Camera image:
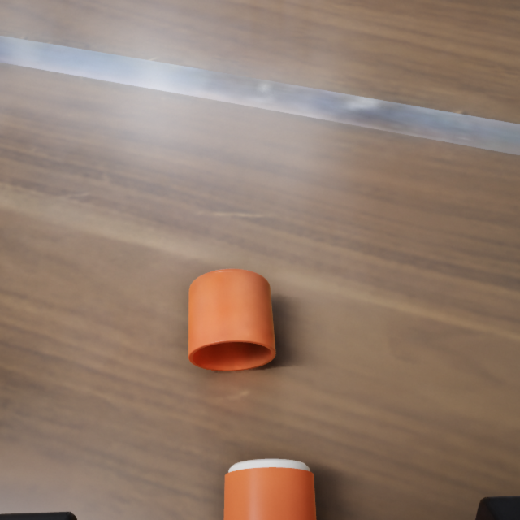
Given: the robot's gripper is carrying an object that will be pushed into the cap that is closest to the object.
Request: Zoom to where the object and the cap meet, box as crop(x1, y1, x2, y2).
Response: crop(170, 270, 420, 520)
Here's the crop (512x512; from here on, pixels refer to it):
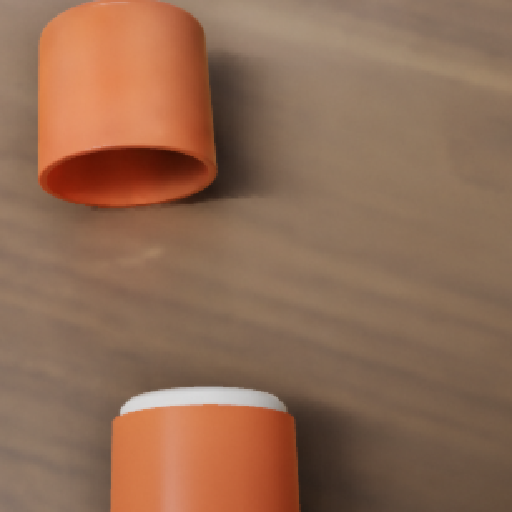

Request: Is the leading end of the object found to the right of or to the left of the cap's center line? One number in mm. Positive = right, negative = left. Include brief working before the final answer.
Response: Leading end at (203, 402), cap at (128, 178)
Gap along the axis ≈ 33.2 mm
Pushed straight in, it lands at (187, 173)
Its miss has a component of 59.7 px right
Scale that way ≈ 6.55 px/mm
Offset = 59.7 / 6.55 = 9.1 mm
Answer: +9.1

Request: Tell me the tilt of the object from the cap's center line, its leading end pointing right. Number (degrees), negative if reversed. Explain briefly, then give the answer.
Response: Leading end at (203, 402)
10 mm back along its center line: (204, 482)
If it were straight, that would be at (208, 482)
The difference has a component of 4.0 px left
At about 7.52 px/mm, that's 4.0 / 7.52 = 0.5 mm
Its tail end leans asin(0.5 / 10) = 3° that way, so its leading end points right
Answer: +3

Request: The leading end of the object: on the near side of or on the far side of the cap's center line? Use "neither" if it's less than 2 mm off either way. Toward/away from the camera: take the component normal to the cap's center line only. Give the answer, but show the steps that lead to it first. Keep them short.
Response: Leading end at (203, 402), cap at (128, 178)
Gap along the axis ≈ 33.2 mm
Pushed straight in, it lands at (187, 173)
Its miss has a component of 2.2 px to the near side
Scale that way ≈ 2.29 px/mm
Offset = 2.2 / 2.29 = 1.0 mm
Answer: neither
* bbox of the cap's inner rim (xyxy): [46, 148, 209, 205]
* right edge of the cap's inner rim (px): (210, 173)
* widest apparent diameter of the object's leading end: 165 px
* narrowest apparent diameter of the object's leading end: 33 px
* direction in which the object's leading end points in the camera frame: [-0.01, -0.85, 0.52]
